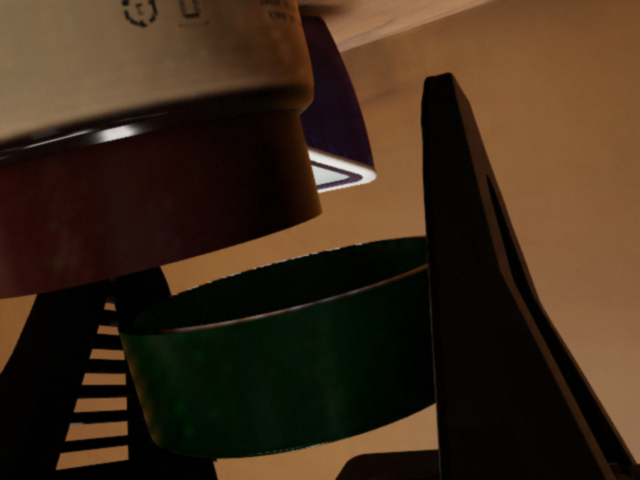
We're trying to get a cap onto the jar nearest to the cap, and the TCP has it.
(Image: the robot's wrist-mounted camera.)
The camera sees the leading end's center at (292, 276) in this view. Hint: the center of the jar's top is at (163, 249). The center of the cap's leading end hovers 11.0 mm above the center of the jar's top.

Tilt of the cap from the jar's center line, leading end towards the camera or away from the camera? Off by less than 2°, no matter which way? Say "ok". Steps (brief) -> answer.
Leading end at (292, 276)
20 mm back along its center line: (317, 377)
If it were straight, that would be at (317, 377)
The difference has a component of 0.6 px towards the camera
At about 1.63 px/mm, that's 0.6 / 1.63 = 0.4 mm
Its back end leans asin(0.4 / 20) = 1° that way, so its leading end points away from the camera
So: ok
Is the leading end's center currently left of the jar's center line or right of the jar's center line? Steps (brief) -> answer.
Leading end at (292, 276), jar at (163, 249)
Gap along the axis ≈ 11.0 mm
Pushed straight on, it lands at (278, 220)
Its miss has a component of 118.9 px right
Scale that way ≈ 5.51 px/mm
Offset = 118.9 / 5.51 = 21.6 mm
So: right
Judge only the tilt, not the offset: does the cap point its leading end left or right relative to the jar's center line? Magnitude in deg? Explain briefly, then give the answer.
Leading end at (292, 276)
20 mm back along its center line: (317, 377)
If it were straight, that would be at (317, 377)
The difference has a component of 0.0 px right
At about 5.23 px/mm, that's 0.0 / 5.23 = 0.0 mm
Its back end leans asin(0.0 / 20) = 0° that way
So: 0°
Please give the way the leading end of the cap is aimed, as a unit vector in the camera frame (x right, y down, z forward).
[-0.23, -0.97, -0.09]
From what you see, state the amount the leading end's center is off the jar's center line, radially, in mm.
21.6 mm
